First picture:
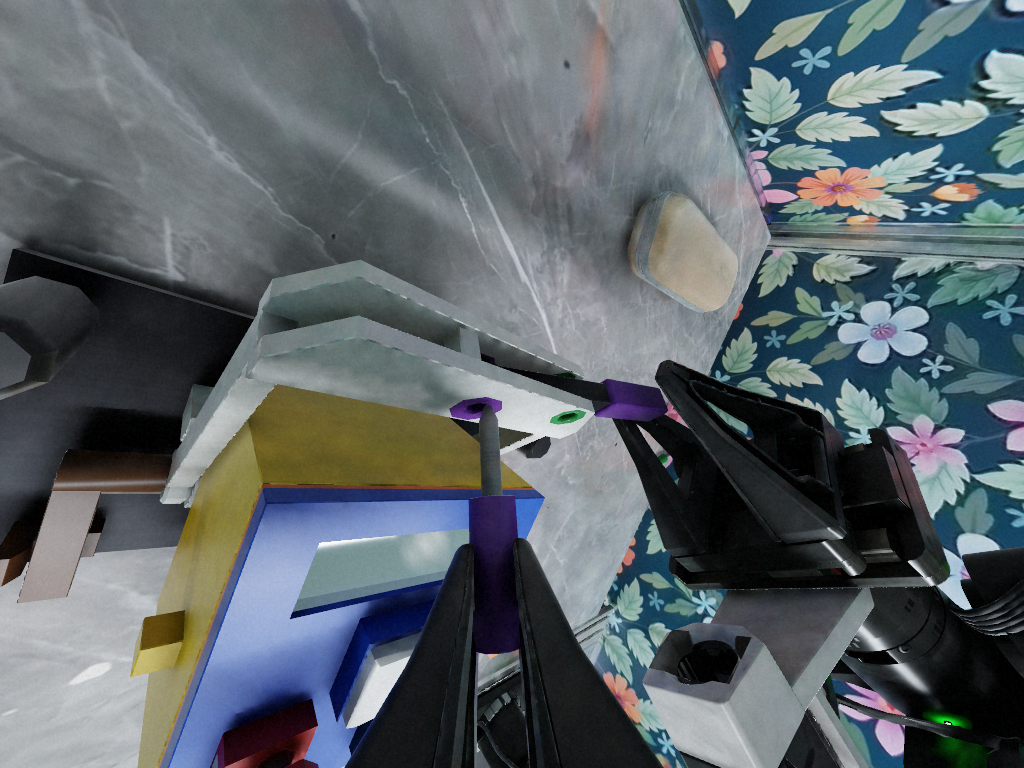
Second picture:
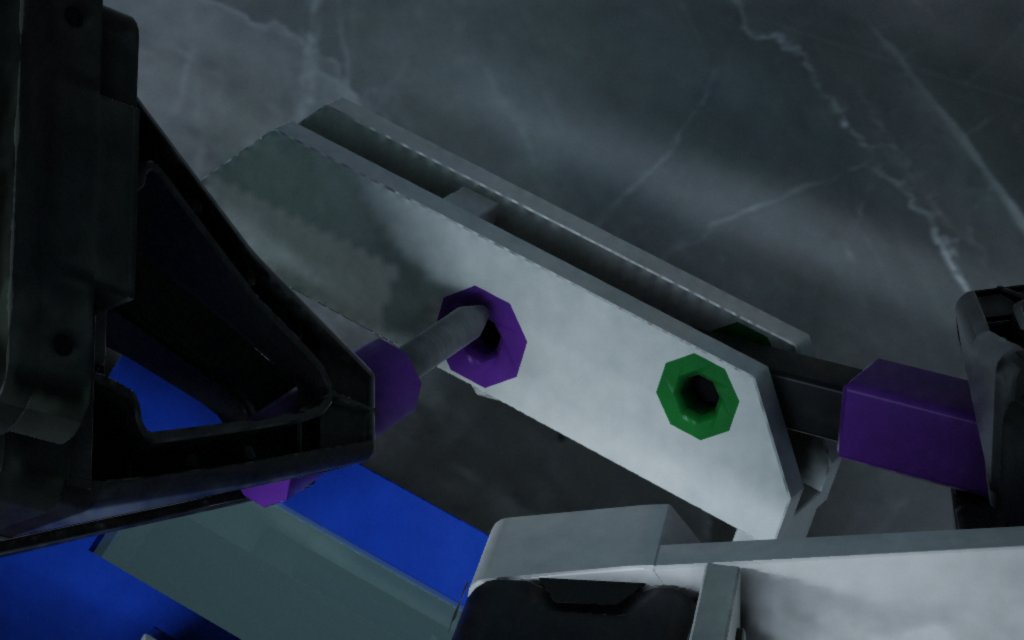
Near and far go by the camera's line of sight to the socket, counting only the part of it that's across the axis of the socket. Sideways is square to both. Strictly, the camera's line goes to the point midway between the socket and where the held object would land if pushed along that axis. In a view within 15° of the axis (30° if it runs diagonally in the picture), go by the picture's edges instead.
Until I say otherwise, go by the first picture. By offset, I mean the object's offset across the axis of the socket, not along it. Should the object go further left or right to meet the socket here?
left
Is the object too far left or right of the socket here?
right
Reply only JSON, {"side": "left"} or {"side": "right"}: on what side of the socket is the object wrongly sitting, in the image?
{"side": "right"}
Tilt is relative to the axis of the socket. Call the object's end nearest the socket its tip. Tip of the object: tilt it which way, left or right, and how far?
6° to the left
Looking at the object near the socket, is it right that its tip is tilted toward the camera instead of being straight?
Yes
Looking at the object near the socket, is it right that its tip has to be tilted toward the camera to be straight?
No
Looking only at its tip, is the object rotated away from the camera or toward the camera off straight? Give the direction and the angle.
Toward the camera, 2°
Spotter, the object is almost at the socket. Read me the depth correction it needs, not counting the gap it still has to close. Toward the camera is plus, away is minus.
-3.9 mm
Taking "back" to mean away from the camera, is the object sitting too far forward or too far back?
too far forward
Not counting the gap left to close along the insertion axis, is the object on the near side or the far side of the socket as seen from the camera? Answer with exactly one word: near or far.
near
